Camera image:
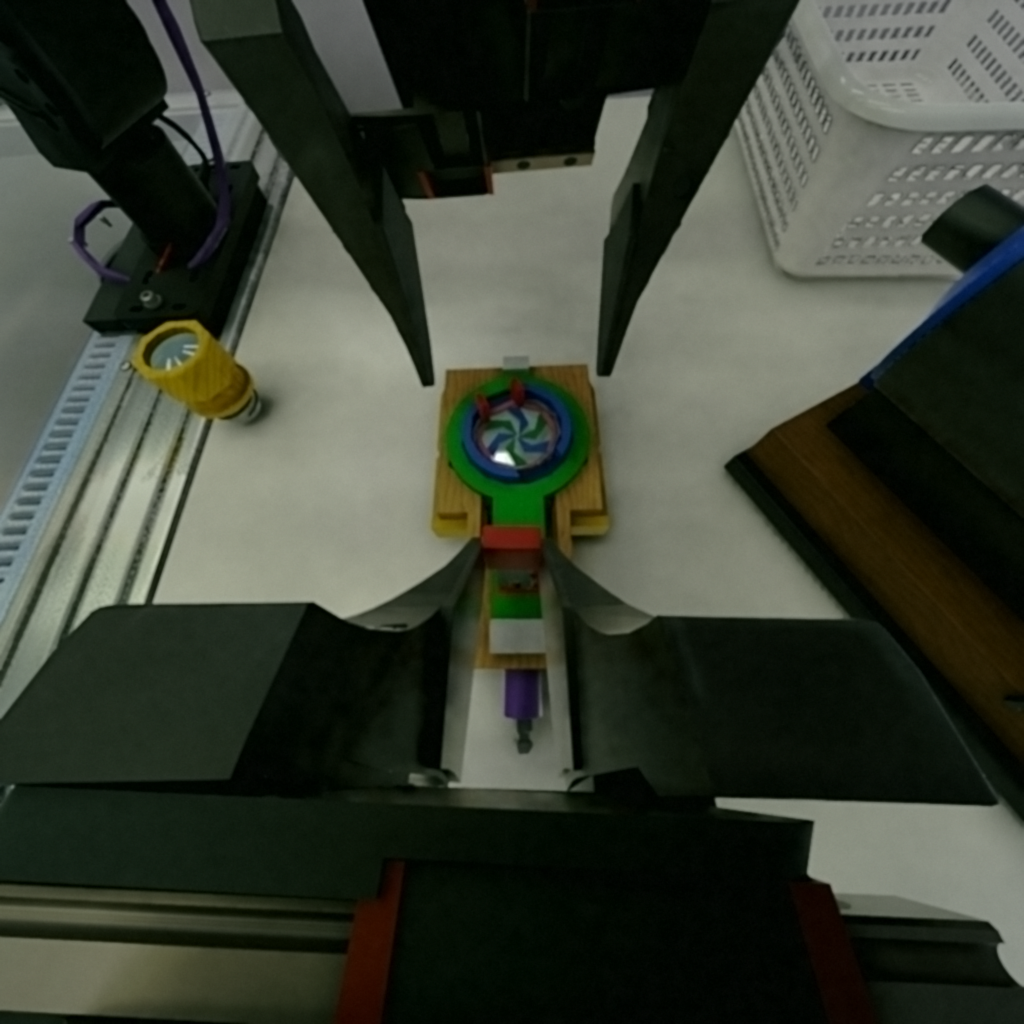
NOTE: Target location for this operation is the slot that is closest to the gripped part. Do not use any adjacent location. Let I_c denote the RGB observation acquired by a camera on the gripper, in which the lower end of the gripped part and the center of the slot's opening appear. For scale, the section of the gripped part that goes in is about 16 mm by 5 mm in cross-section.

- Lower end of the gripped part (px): (514, 585)
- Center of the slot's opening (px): (519, 582)
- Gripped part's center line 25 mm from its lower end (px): (513, 565)
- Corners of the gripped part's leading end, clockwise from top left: (500, 581), (529, 582), (529, 588), (499, 588)
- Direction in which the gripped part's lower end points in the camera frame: [0.03, 0.51, 0.86]
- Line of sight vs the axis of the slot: 10°
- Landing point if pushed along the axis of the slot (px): (515, 586)
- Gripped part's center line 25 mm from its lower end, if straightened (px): (512, 575)
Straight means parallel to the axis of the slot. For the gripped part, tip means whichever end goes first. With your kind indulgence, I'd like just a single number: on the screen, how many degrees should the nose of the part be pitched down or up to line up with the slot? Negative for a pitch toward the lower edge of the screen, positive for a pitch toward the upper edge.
+10°
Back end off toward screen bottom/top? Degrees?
Toward screen top, 10°
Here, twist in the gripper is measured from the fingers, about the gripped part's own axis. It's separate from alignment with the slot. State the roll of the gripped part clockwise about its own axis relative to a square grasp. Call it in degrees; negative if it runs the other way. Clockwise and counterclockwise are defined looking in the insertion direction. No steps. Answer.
0
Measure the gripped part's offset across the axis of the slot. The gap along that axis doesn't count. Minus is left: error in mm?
-2.1 mm
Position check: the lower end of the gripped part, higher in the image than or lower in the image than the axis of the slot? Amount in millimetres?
2.2 mm lower
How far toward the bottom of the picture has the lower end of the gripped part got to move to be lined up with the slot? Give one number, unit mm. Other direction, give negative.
-2.2
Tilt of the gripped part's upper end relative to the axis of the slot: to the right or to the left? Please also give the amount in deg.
1° right
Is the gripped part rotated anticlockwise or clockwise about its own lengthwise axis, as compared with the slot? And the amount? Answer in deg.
2° clockwise
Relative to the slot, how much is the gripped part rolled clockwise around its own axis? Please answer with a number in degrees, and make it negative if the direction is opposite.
2
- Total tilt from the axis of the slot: 10°
